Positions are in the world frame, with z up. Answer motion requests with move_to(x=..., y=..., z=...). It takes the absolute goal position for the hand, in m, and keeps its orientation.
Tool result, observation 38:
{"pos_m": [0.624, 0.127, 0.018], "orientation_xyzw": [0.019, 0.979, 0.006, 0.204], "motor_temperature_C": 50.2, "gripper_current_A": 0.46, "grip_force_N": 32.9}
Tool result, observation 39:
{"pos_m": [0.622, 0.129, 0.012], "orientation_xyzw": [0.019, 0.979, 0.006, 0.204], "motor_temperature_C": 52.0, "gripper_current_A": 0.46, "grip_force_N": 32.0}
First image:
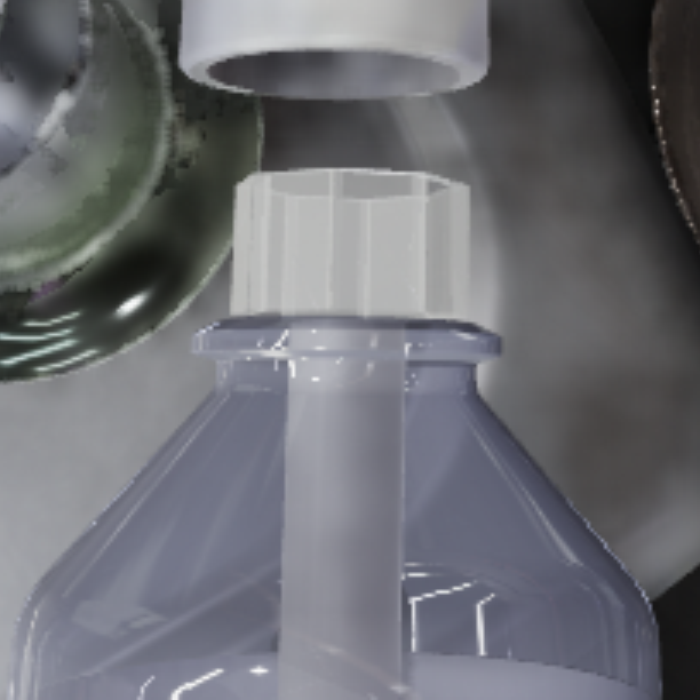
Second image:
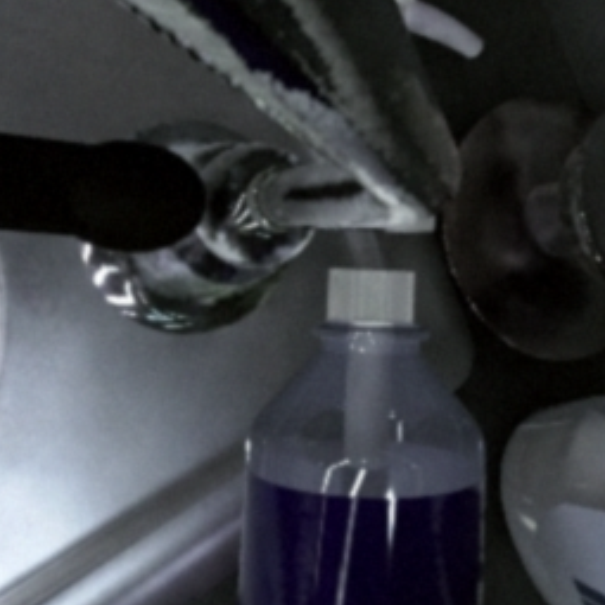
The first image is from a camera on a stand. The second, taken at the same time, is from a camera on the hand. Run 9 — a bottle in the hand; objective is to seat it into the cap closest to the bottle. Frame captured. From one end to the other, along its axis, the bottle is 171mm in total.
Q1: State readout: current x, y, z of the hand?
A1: [0.622, 0.129, 0.012]
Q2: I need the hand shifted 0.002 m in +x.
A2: move_to(x=0.624, y=0.129, z=0.012)
